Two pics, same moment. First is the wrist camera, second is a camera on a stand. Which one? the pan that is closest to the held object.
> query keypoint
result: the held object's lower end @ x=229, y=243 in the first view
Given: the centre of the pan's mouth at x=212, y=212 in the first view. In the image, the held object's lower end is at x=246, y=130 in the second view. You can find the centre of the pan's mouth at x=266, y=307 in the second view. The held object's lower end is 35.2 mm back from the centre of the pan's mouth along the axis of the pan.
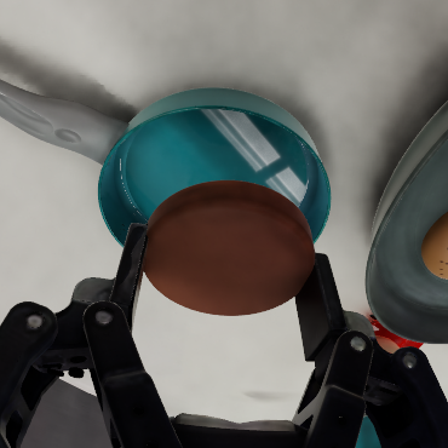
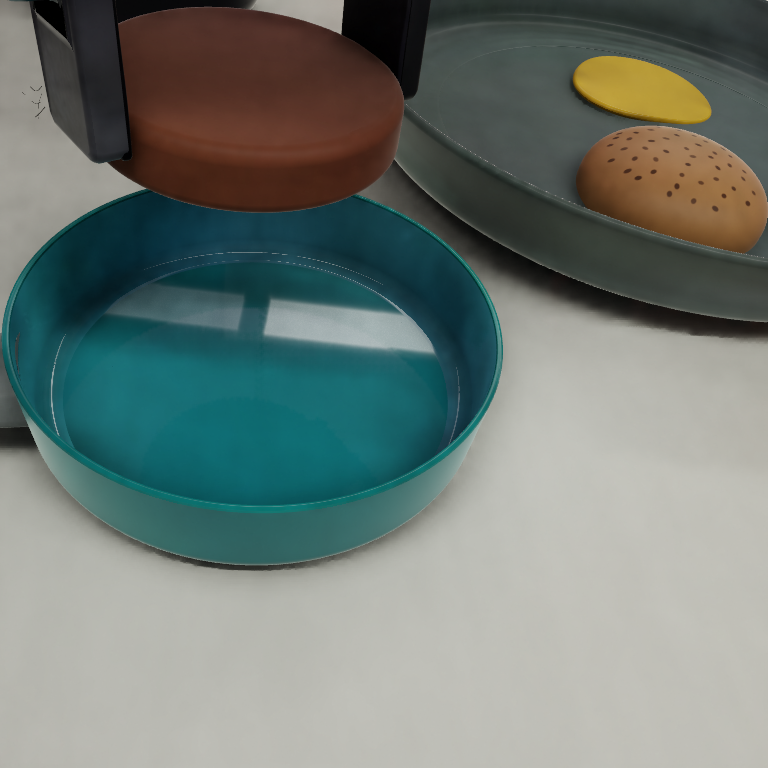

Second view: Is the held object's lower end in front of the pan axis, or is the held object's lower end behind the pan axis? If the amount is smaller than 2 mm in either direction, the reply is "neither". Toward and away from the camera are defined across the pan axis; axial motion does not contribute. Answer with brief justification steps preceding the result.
The second view: leading end at x=246, y=130, pan at x=266, y=307
The first view: leading end at x=229, y=243, pan at x=212, y=212
Let g be the gap along the axis, d the offset away from the second view's camera, and s the offset to the right in the second view
s ≈ -5.4 mm
In the second view it looks 37.8 mm out along the axis: 0.75 g + 0.66 d + 0.01 s = 37.8
In the first view it looks 11.6 mm out along the axis: 0.68 g - 0.56 d + 0.48 s = 11.6
Solving: g = 35.2 mm, d = 17.4 mm
=> behind
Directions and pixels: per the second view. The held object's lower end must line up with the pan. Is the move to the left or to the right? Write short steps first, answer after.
Leading end at x=246, y=130, pan at x=266, y=307
Gap along the axis ≈ 35.2 mm
Pushed straight in, it lands at x=245, y=261
Its miss has a component of 22.8 px to the left
Scale that way ≈ 4.2 px/mm
Offset = 22.8 / 4.2 = 5.4 mm
=> right
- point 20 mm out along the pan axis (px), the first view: x=210, y=243
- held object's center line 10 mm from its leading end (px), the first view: x=228, y=263
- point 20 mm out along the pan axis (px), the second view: x=269, y=237
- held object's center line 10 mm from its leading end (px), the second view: x=247, y=85
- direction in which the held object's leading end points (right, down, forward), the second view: [-0.15, 0.68, 0.72]
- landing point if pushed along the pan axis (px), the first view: x=230, y=186
